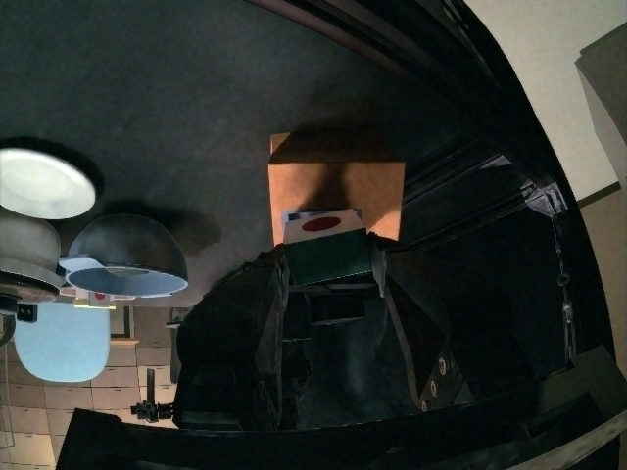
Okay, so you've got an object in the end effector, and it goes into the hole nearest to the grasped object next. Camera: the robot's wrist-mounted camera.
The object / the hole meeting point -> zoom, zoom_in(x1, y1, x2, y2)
zoom_in(250, 180, 390, 320)
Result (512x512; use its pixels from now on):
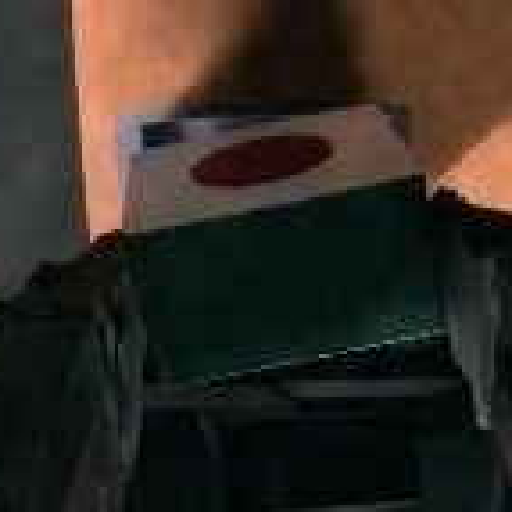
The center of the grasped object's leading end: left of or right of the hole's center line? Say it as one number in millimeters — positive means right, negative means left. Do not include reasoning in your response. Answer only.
0.1
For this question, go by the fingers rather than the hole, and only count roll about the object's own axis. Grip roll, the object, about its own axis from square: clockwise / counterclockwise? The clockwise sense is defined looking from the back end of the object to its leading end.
Counterclockwise
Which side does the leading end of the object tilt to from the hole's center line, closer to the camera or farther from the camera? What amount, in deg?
9° farther
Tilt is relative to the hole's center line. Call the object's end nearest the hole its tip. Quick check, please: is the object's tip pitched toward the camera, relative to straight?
No
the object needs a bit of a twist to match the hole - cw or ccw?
cw
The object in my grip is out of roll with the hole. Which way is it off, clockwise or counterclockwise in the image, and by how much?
Counterclockwise, by 10°.
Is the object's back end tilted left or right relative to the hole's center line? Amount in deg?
1° right
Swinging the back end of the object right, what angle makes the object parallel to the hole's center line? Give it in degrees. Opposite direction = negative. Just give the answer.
-1
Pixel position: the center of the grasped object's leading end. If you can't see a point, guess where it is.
(266, 192)
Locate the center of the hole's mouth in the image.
(264, 184)
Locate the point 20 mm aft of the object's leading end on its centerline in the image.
(277, 239)
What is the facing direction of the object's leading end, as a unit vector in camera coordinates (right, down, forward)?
[-0.04, -0.31, 0.95]
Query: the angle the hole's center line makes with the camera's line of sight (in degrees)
27
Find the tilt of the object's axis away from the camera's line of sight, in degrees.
18
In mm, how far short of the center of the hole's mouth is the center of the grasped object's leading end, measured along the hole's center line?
2.6 mm
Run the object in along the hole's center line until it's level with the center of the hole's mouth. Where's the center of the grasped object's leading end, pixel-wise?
(264, 184)
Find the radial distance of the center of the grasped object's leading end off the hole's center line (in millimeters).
0.1
